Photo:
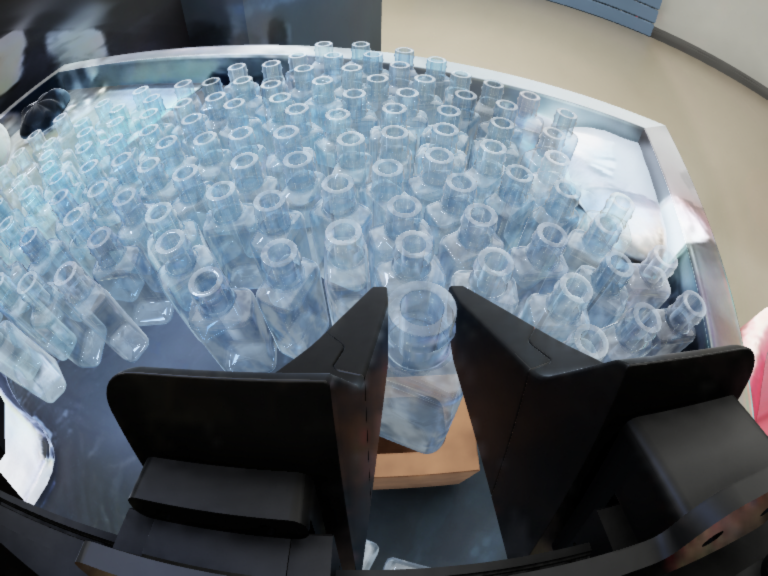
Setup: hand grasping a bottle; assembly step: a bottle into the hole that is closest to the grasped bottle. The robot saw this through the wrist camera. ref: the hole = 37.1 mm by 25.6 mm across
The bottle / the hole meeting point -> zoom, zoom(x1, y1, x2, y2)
zoom(260, 240, 520, 500)
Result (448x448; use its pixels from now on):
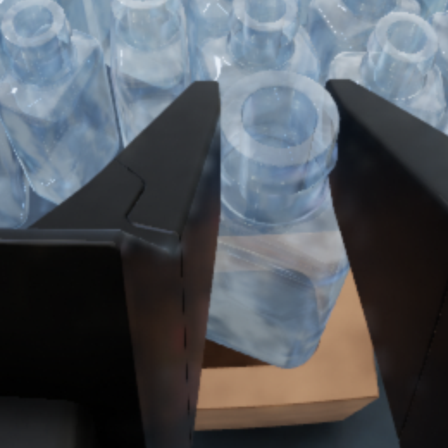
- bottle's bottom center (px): (253, 312)
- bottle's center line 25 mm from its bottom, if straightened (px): (262, 281)
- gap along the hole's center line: 5.2 mm
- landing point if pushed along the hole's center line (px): (252, 318)
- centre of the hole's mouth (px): (245, 317)

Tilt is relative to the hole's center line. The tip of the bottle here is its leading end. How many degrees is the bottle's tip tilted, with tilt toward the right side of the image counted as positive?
2°

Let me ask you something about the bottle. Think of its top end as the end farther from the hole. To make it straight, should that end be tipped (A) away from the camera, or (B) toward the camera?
B

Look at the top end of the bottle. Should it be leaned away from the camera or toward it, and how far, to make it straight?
Toward the camera, 4 degrees

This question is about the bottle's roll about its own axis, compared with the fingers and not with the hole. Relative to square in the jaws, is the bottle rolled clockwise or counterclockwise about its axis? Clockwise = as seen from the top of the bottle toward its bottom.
clockwise
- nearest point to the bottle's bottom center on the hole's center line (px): (247, 312)
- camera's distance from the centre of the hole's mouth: 17.5 cm

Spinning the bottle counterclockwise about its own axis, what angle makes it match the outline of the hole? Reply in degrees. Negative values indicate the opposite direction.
27

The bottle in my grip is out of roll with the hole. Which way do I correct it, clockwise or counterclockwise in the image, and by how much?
Counterclockwise, by 27°.
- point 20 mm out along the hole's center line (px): (251, 294)
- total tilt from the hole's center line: 5°
